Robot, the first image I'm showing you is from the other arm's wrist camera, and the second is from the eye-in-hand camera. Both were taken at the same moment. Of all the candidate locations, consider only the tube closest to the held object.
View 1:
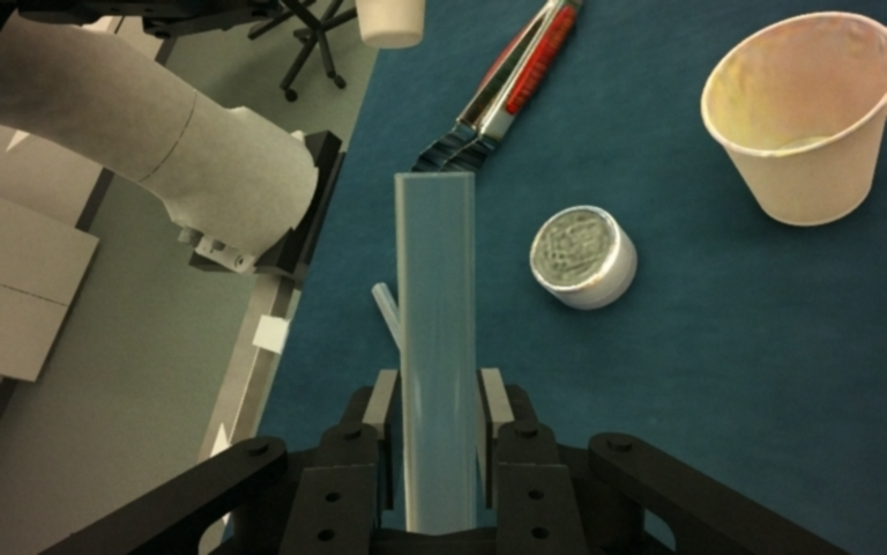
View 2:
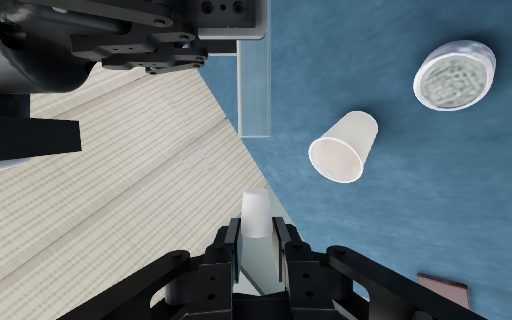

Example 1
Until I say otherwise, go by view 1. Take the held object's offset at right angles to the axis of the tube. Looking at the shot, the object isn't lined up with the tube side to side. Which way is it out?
Left
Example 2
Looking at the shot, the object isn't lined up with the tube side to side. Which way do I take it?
Right
